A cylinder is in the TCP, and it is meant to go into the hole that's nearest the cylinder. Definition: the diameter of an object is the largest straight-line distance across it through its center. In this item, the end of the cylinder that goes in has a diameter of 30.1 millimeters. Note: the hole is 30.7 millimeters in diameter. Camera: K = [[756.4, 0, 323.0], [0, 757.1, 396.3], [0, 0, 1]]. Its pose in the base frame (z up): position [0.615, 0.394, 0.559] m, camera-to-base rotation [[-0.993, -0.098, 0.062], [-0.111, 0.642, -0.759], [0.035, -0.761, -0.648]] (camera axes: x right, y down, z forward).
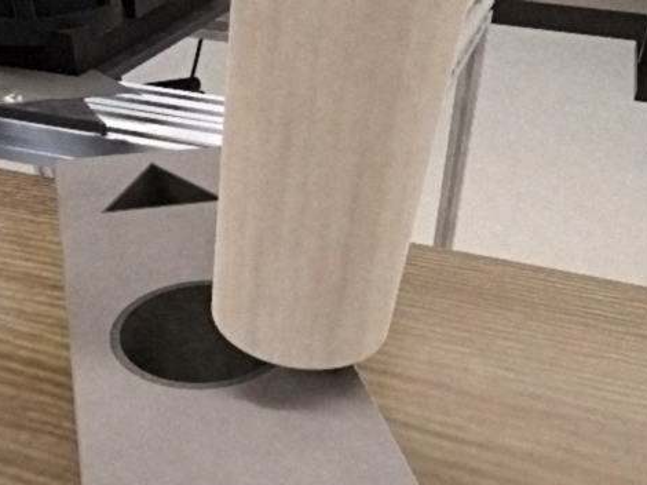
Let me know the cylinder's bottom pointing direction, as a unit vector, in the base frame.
[0.11, 0.03, -0.99]
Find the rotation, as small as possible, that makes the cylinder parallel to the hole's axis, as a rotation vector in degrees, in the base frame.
[-2, 6, 0]
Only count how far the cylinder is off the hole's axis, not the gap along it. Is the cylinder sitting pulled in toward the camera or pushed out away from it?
Pulled in toward the camera, 9.5 mm.
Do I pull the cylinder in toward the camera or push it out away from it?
Push it out away from the camera, 9.5 mm.
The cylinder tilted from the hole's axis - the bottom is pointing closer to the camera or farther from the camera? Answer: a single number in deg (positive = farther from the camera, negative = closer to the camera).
-0.7
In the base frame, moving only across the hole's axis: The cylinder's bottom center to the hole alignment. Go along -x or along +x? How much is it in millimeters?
+x, 18.4 mm
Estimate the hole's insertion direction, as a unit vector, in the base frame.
[0.00, 0.00, -1.00]
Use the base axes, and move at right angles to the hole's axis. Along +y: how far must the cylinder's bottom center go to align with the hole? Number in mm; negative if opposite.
-5.9
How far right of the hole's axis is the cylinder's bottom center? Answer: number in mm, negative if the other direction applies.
16.8
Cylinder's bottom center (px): (300, 317)
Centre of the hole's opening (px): (204, 329)
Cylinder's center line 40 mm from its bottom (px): (337, 72)
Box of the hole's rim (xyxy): [119, 284, 287, 383]
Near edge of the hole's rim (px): (202, 383)
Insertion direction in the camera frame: [-0.04, 0.76, 0.65]
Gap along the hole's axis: 8.7 mm
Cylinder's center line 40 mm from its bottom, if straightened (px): (304, 70)
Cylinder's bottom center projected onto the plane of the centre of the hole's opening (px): (299, 358)
